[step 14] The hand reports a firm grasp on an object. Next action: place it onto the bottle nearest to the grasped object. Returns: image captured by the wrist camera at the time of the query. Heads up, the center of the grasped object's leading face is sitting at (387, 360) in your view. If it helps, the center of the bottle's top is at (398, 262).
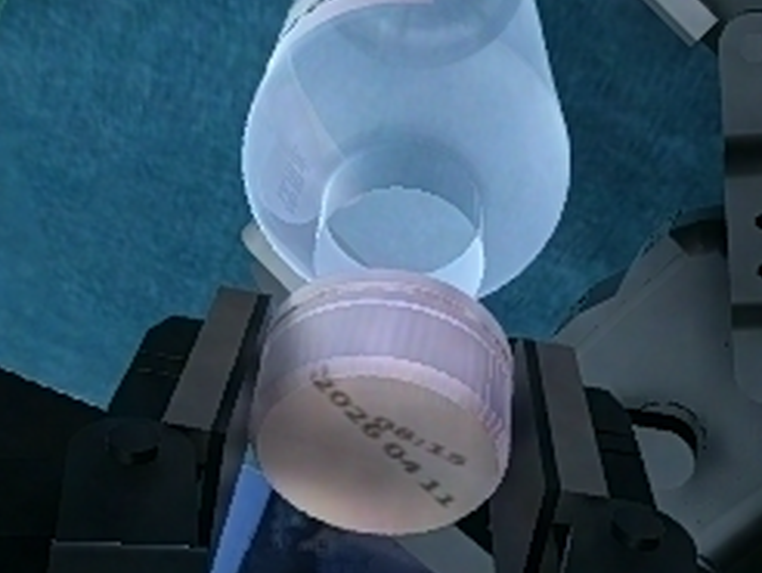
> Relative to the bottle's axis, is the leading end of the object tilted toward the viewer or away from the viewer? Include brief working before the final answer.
If it were straight, the object would be seen about 35° from end-on
It's seen about 46° from end-on
Its tail end leans 46 - 35 = 11° away from the viewer, so its leading end points toward the viewer
=> Toward
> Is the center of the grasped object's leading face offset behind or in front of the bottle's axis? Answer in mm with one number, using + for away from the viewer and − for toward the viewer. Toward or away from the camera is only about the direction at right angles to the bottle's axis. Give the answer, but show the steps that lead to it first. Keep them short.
Leading end at (387, 360), bottle at (398, 262)
Gap along the axis ≈ 22.5 mm
Pushed straight on, it lands at (396, 272)
Its miss has a component of 9.8 px away from the viewer
Scale that way ≈ 5.82 px/mm
Offset = 9.8 / 5.82 = 1.7 mm
=> 1.7
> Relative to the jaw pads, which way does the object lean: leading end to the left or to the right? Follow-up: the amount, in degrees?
0 degrees
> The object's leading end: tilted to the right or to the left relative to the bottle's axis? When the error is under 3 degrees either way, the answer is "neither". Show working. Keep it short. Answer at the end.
Leading end at (387, 360)
10 mm back along its center line: (379, 417)
If it were straight, that would be at (382, 406)
The difference has a component of 1.7 px to the left
At about 7.97 px/mm, that's 1.7 / 7.97 = 0.2 mm
Its tail end leans asin(0.2 / 10) = 1° that way, so its leading end points to the right
=> neither
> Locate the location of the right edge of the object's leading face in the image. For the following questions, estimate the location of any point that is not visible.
(511, 375)
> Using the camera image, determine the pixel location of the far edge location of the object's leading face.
(379, 442)
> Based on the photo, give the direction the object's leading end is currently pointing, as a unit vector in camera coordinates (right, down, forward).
[0.10, -0.63, 0.77]
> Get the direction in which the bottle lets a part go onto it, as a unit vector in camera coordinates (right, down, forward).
[0.06, -0.48, 0.87]
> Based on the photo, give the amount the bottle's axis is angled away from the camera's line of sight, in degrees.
31
